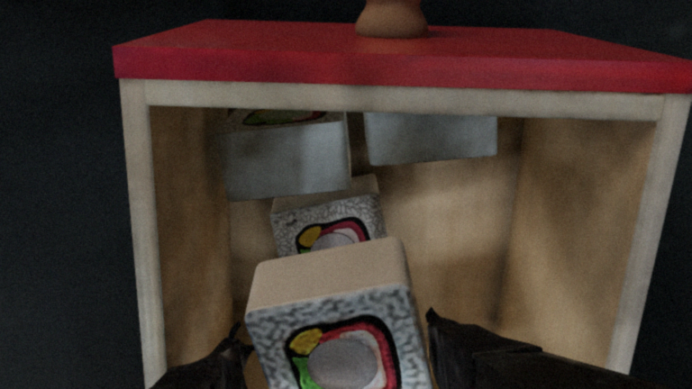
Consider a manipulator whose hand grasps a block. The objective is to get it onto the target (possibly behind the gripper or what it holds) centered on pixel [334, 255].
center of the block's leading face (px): (343, 305)
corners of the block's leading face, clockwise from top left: (252, 260), (401, 231), (426, 346), (292, 370)
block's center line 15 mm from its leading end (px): (343, 344)
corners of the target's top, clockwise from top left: (266, 216), (378, 193), (399, 292), (293, 313)
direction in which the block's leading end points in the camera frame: [0.00, -0.47, 0.88]
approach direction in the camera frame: [-0.01, -0.34, 0.94]
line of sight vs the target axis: 25.6°
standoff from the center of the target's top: 43.1 mm
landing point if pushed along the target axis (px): (342, 237)
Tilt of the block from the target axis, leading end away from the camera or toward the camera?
toward
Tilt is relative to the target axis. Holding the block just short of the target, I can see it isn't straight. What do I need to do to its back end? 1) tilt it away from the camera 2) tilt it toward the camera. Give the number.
2
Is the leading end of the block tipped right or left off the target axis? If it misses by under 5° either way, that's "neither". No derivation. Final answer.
neither
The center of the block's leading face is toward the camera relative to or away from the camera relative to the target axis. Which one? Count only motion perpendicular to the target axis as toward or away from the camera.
toward
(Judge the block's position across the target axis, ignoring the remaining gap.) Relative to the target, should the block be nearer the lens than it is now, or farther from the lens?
Farther
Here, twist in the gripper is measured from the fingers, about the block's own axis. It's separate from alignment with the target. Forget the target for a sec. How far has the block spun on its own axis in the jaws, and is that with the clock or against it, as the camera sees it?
10.2 degrees against the clock
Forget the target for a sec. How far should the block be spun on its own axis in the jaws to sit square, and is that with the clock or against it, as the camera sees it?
10.2 degrees with the clock
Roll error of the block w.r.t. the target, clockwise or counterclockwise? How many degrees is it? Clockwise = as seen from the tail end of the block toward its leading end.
0.6° counterclockwise
